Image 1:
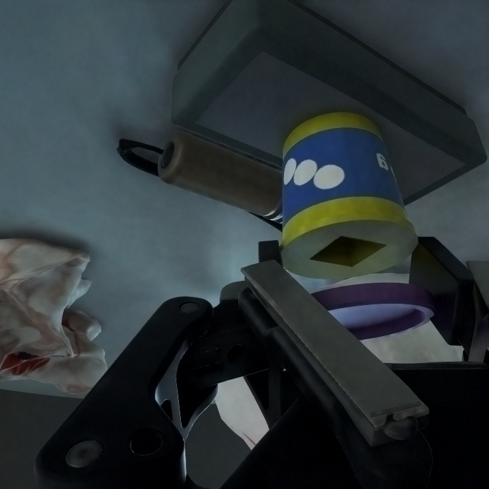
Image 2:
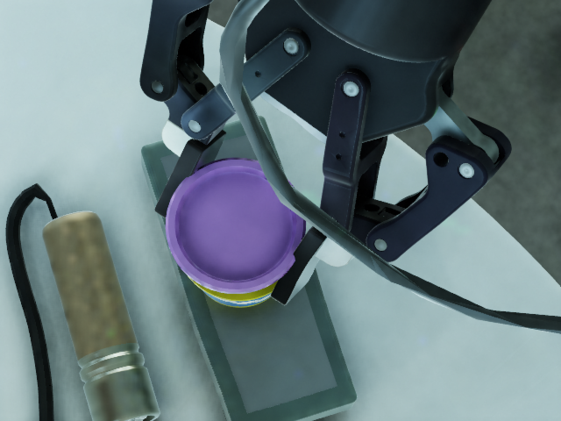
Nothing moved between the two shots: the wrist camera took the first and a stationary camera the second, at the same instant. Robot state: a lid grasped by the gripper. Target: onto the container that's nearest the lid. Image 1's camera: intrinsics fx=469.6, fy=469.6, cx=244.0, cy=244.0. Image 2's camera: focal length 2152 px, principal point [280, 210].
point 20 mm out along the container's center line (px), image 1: [355, 307]
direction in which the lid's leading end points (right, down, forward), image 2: [-0.02, 0.20, 0.98]
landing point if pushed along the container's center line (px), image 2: [236, 239]
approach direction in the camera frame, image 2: [-0.02, 0.24, 0.97]
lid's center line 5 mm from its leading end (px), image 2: [235, 224]
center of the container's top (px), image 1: [347, 253]
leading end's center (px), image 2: [235, 226]
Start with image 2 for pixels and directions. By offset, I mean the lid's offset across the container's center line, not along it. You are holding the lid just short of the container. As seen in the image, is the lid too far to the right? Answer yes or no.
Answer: No
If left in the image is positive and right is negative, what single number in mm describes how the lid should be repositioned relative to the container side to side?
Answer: -1.3 mm
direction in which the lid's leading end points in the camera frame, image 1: [-0.07, -0.91, 0.41]
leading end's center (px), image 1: [351, 308]
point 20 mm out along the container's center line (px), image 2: [239, 226]
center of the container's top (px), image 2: [239, 239]
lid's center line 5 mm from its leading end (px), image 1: [354, 323]
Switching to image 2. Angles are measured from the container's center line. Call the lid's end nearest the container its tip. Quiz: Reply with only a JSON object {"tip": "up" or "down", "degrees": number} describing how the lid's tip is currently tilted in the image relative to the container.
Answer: {"tip": "up", "degrees": 3}
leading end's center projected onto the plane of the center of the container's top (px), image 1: [344, 254]
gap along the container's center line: 20.1 mm
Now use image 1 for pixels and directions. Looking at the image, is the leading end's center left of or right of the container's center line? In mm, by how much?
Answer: left, 1.1 mm
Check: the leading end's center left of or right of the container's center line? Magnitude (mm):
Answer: left, 1.1 mm
